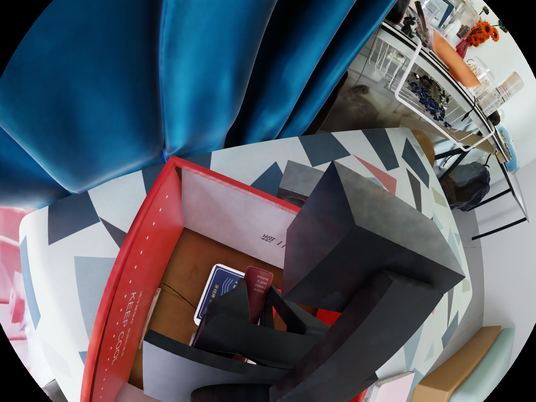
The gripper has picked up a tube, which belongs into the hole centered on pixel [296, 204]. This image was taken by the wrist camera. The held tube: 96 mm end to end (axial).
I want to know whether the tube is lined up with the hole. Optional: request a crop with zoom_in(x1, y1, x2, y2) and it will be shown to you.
zoom_in(180, 110, 400, 330)
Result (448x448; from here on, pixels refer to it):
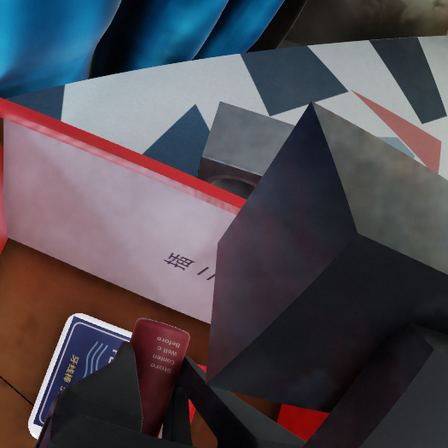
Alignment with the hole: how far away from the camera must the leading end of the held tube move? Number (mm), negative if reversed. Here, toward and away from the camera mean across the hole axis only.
19.6
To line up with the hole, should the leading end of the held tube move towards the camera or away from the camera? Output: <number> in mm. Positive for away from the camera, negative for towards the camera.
19.6
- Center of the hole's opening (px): [237, 192]
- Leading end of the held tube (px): [164, 325]
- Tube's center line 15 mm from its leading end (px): [153, 360]
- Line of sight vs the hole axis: 63.8°
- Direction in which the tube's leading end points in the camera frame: [0.30, -0.86, 0.41]
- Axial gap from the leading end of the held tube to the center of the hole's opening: 75.7 mm
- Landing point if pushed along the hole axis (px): [215, 166]
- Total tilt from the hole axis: 0.6°
